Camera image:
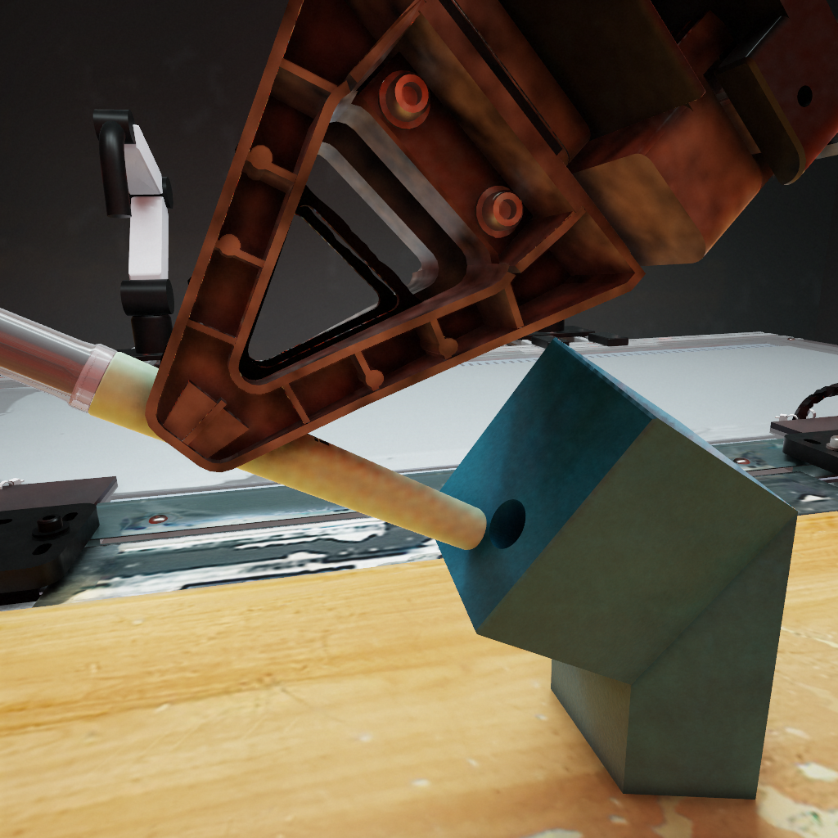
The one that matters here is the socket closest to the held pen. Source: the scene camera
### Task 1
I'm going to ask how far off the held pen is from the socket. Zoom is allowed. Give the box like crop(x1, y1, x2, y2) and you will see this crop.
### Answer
crop(320, 410, 560, 650)
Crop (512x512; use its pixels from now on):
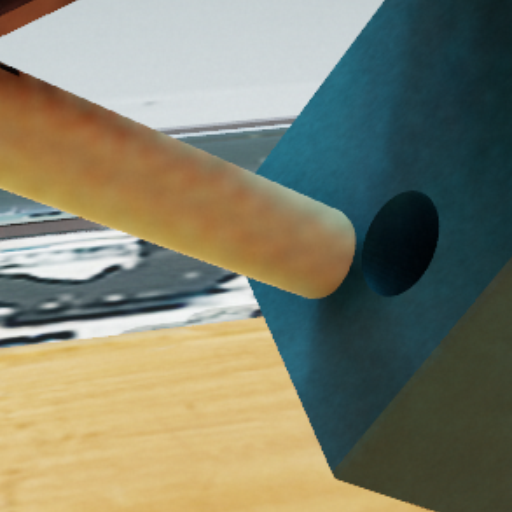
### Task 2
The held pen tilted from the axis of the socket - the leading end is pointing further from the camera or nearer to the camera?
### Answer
nearer
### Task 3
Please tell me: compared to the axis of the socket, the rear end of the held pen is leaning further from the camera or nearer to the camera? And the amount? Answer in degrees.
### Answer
further, 5°
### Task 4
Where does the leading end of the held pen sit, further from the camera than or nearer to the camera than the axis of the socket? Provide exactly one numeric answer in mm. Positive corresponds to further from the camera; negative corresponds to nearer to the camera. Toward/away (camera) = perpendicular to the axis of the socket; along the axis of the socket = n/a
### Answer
6.4
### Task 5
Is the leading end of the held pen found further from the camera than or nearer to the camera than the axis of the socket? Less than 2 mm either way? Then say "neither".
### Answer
further
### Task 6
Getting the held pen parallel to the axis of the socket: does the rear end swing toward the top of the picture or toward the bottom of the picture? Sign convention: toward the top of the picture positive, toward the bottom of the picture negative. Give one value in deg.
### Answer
1
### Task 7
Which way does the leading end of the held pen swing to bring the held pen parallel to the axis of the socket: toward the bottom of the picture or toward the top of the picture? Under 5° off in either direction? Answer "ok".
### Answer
ok
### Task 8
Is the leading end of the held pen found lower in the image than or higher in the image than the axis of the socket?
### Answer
lower
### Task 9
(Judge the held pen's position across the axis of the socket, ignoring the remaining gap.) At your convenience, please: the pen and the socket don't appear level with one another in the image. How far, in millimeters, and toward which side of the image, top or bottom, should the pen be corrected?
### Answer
Toward the top, 4.1 mm
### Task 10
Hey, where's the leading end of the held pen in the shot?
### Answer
[331, 257]
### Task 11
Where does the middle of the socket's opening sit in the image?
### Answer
[399, 242]
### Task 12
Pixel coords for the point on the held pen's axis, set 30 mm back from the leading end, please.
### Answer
[74, 155]
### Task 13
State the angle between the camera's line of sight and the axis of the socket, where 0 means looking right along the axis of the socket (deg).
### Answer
51°
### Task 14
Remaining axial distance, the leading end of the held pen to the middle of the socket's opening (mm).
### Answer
2.1 mm
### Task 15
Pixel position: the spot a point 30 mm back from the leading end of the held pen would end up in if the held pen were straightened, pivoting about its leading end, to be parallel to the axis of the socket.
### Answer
[86, 152]
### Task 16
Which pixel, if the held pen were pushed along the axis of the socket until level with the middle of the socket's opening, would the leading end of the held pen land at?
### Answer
[347, 264]
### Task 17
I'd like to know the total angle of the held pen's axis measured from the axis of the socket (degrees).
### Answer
5°
